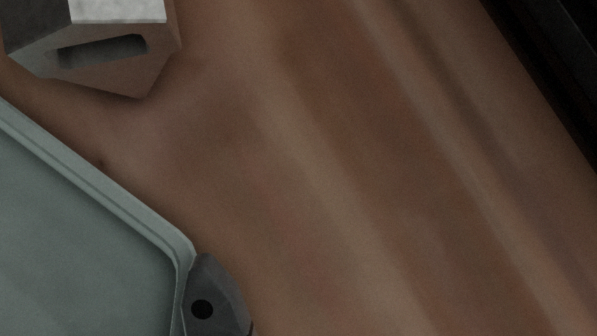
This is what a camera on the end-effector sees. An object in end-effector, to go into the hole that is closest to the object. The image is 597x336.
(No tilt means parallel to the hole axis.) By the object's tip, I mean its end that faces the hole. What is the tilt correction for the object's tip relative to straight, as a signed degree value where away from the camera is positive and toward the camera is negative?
+24°
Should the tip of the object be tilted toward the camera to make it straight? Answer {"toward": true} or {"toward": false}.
{"toward": false}
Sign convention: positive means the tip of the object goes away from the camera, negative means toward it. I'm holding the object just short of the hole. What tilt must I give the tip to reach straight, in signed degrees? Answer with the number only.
24
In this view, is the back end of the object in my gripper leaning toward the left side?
No
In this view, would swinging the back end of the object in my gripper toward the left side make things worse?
No
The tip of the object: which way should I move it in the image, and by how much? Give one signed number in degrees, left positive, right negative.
-6°
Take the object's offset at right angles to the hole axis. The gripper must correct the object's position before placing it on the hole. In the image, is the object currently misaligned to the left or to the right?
To the right
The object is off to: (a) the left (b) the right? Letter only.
b
